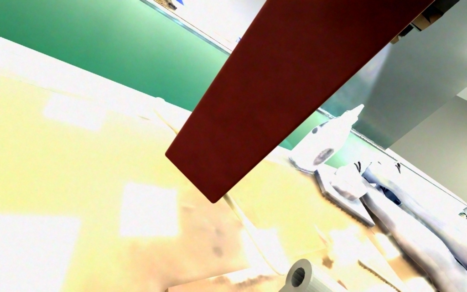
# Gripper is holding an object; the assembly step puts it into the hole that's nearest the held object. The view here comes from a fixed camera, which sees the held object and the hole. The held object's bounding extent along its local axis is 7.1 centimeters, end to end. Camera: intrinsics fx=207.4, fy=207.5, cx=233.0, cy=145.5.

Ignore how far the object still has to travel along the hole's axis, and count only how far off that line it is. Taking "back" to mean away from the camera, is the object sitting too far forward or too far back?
too far back
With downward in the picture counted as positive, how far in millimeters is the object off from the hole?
+2 mm
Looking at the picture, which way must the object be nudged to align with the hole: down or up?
Up
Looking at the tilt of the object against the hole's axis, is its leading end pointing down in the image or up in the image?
down
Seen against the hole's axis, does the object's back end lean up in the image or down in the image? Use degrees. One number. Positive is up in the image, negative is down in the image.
+15
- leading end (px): (284, 274)
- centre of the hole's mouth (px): (297, 277)
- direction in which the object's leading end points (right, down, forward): [0.59, 0.80, 0.01]
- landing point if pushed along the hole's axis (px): (291, 280)
